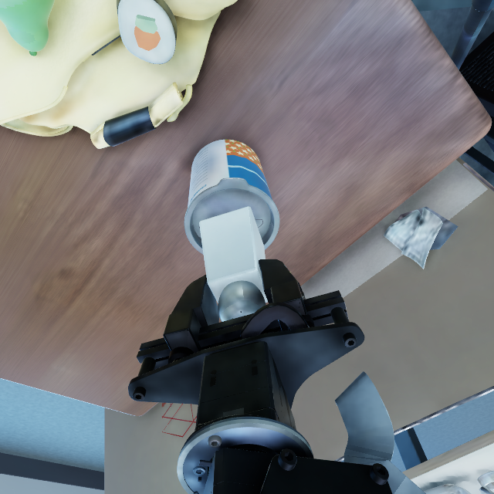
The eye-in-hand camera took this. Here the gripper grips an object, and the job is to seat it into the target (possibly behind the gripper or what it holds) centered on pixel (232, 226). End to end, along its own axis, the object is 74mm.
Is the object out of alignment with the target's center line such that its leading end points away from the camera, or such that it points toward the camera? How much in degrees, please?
0 deg
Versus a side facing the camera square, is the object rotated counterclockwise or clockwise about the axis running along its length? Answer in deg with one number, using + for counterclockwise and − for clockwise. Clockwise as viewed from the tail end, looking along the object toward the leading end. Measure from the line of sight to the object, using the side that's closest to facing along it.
12
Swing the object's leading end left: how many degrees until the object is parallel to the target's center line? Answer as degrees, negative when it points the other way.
-1
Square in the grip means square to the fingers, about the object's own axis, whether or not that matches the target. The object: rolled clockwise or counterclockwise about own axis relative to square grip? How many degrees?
0 deg
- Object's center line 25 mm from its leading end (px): (235, 258)
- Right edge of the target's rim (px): (274, 222)
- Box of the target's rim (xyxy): [190, 189, 273, 257]
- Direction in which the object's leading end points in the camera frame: [-0.10, -0.62, 0.78]
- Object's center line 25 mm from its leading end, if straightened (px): (234, 258)
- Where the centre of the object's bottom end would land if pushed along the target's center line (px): (232, 225)
